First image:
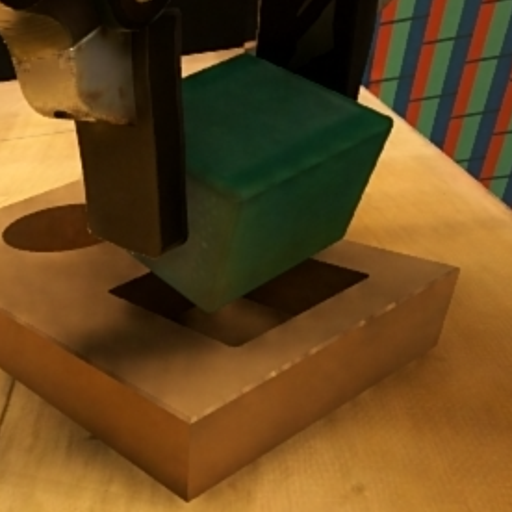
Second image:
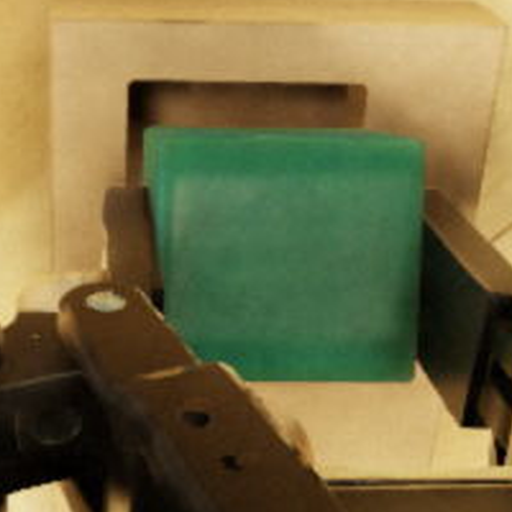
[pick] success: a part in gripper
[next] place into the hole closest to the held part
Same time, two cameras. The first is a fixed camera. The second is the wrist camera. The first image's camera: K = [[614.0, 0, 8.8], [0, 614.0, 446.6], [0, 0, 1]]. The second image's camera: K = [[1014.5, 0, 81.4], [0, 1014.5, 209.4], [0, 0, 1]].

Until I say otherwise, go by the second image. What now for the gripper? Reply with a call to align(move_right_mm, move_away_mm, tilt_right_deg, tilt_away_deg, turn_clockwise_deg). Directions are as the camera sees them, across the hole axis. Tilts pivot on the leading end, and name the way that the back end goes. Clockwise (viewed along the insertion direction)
align(-0.5, -4.8, -9, 15, 0)
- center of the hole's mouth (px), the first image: (232, 283)
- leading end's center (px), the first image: (213, 234)
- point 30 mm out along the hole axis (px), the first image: (242, 141)
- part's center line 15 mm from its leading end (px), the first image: (230, 169)
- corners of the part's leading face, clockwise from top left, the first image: (89, 227), (218, 165), (344, 241), (207, 319)
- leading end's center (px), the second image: (255, 234)
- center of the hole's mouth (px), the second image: (240, 186)
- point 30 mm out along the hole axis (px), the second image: (259, 260)
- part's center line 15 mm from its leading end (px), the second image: (274, 248)
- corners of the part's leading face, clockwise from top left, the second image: (143, 125), (374, 128), (364, 340), (139, 339)
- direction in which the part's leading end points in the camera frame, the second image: [-0.03, -0.12, 0.99]
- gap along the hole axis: 11.1 mm
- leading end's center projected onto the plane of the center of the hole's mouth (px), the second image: (248, 208)
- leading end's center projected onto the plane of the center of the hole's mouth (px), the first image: (211, 281)
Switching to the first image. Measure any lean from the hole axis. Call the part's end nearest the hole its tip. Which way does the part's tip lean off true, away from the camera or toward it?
Away
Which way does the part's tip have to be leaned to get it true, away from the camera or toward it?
Toward
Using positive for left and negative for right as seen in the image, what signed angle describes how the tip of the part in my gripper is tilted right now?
9.8°
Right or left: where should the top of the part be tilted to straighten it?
left
